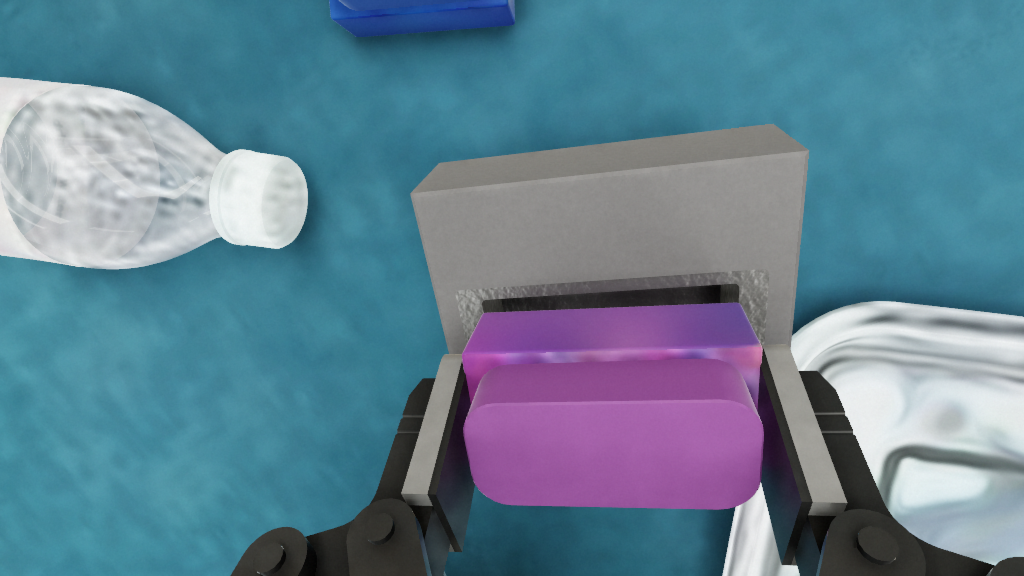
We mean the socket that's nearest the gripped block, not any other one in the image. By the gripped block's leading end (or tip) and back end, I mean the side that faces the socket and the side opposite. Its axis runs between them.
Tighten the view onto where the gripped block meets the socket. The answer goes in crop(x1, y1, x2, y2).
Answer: crop(340, 46, 870, 576)
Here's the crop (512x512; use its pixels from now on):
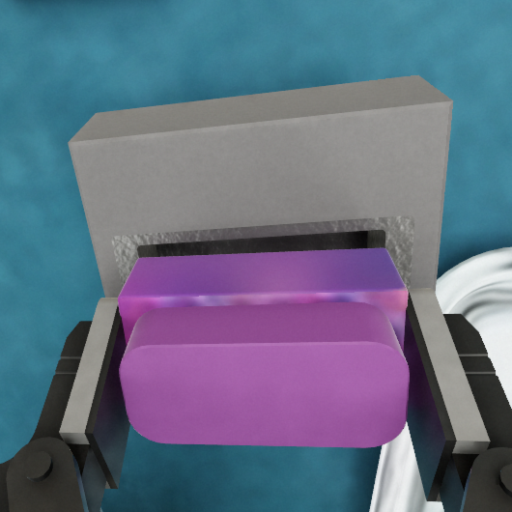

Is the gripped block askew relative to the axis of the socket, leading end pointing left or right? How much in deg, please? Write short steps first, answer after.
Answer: Leading end at x=259, y=304
30 mm back along its center line: x=261, y=378
If it were straight, that would be at x=261, y=387
The difference has a component of 0.1 px right
At about 4.84 px/mm, that's 0.1 / 4.84 = 0.0 mm
Its back end leans asin(0.0 / 30) = 0° that way
Answer: 0°

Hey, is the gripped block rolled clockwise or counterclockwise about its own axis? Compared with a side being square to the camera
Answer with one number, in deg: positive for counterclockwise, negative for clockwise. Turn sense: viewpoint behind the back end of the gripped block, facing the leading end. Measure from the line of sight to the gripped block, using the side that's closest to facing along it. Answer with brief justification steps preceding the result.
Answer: Across its leading end, its midline runs from x=144, y=307 to x=384, y=301
Square to the camera, that would run from x=144, y=305 to x=384, y=304
So it's rolled about 1° counterclockwise
Answer: 1

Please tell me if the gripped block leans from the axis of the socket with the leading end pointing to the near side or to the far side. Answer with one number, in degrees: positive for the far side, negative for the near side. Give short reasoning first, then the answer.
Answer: Leading end at x=259, y=304
30 mm back along its center line: x=261, y=378
If it were straight, that would be at x=261, y=387
The difference has a component of 8.7 px to the near side
At about 3.6 px/mm, that's 8.7 / 3.6 = 2.4 mm
Its back end leans asin(2.4 / 30) = 5° that way, so its leading end points to the far side
Answer: 5

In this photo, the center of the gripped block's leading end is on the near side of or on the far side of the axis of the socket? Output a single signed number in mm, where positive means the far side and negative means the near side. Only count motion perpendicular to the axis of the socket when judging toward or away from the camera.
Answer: -0.4

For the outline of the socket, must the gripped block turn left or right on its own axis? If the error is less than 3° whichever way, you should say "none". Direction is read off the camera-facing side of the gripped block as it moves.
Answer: none

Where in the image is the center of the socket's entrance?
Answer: x=259, y=290

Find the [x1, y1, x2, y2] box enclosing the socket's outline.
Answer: [136, 228, 385, 340]

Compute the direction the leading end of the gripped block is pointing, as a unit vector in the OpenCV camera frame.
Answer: [0.15, -0.39, 0.91]

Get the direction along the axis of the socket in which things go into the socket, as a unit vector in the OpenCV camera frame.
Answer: [0.14, -0.47, 0.87]

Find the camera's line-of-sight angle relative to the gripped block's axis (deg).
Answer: 31

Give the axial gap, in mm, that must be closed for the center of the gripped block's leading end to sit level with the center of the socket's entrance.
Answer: 7.3 mm

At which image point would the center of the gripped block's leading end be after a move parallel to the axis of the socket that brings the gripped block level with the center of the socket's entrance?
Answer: x=259, y=289
